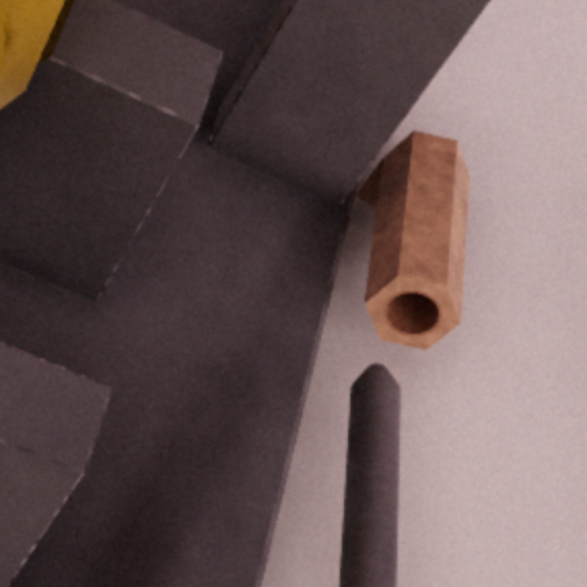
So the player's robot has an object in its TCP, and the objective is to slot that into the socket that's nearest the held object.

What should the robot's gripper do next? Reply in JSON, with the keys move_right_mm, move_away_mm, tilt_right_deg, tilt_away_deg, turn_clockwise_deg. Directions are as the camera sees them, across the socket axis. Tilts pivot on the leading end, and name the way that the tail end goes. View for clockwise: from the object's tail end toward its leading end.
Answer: {"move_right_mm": 3.7, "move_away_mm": 1.8, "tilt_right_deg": -3, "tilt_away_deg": -1, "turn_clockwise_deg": 0}
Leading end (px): [376, 370]
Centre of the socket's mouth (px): [412, 313]
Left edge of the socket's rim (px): [386, 310]
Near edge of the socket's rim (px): [415, 292]
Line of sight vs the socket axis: 38°
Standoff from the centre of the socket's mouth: 14 mm
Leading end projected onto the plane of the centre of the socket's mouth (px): [385, 299]
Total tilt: 3°
